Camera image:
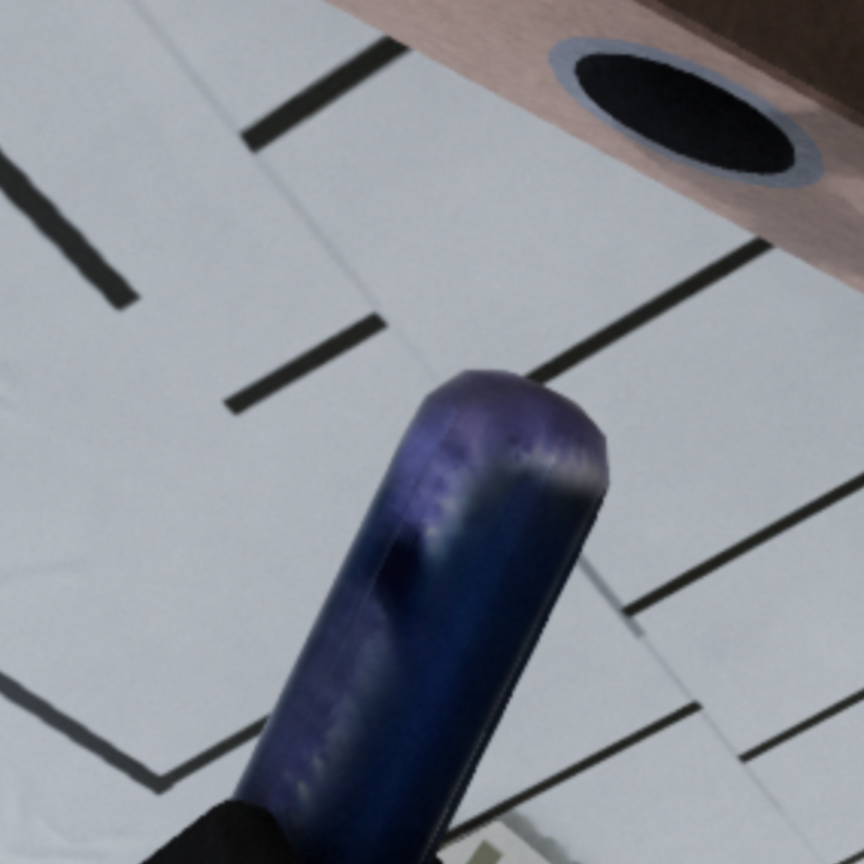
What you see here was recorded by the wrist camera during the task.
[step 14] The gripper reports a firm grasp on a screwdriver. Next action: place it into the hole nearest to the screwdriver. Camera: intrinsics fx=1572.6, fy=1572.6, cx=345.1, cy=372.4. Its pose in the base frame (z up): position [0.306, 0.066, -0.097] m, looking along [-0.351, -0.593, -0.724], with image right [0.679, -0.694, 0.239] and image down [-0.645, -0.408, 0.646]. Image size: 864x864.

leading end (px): (541, 387)
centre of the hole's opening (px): (682, 115)
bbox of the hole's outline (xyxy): [574, 53, 794, 174]
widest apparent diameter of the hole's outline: 240 px
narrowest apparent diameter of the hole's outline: 78 px
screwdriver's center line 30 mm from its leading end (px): (355, 776)
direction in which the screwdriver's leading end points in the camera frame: [0.43, -0.90, 0.02]
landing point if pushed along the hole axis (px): (664, 136)
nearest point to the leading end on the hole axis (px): (553, 380)
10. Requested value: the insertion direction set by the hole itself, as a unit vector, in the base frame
[0.85, 0.00, -0.53]
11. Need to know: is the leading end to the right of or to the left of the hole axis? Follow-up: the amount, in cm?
left, 0.1 cm
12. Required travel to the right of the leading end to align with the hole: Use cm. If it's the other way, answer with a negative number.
0.1
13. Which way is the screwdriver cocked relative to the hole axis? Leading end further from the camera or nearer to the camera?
nearer
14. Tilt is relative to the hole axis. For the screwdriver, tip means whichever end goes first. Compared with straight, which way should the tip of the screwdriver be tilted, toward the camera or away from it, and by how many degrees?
Away from the camera, 4°
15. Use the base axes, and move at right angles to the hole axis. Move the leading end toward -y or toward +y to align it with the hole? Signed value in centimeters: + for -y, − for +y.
-0.4
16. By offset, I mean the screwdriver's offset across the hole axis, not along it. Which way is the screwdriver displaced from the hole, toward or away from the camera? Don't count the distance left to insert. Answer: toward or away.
away
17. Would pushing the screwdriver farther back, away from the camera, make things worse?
Yes
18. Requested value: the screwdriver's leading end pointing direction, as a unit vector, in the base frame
[0.87, 0.06, -0.49]
